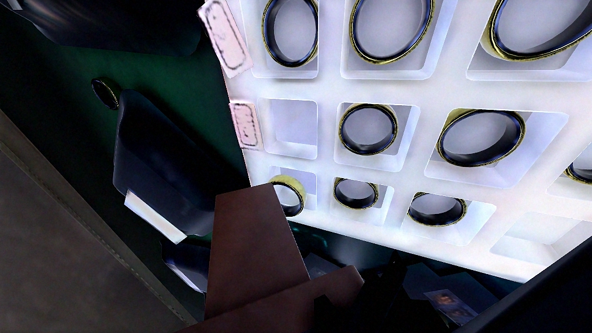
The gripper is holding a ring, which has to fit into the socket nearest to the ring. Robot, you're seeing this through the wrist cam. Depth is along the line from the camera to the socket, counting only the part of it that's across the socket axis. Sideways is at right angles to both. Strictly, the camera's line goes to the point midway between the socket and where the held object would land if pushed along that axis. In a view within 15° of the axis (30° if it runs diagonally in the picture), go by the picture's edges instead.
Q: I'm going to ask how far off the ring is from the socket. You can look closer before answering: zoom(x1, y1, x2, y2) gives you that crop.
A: zoom(220, 130, 340, 250)
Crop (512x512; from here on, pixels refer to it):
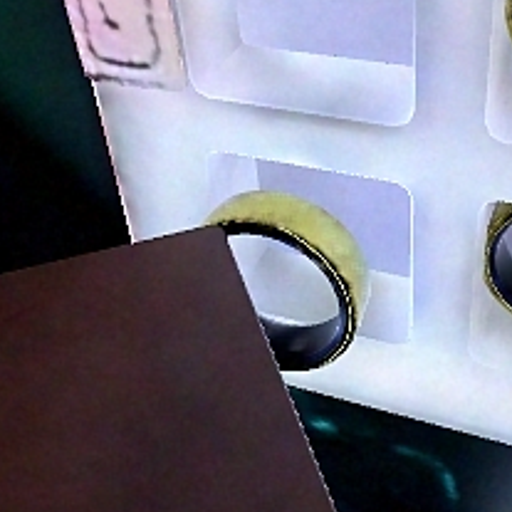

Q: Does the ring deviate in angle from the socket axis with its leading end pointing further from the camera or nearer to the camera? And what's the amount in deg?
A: further, 6°

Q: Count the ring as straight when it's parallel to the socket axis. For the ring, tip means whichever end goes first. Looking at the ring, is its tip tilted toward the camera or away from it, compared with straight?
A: away

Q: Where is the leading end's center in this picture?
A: (284, 265)

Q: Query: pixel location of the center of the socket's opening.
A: (309, 251)

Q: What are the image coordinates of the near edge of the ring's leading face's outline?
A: (319, 202)

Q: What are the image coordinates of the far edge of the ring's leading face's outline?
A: (252, 320)

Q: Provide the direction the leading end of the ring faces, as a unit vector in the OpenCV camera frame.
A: [0.30, -0.49, 0.82]

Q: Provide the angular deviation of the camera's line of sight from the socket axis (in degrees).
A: 47°

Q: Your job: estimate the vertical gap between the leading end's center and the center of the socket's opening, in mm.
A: 4.3 mm

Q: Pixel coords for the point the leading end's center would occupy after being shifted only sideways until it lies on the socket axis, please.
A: (297, 272)

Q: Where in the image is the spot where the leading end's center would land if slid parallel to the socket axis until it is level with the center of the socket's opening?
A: (296, 244)
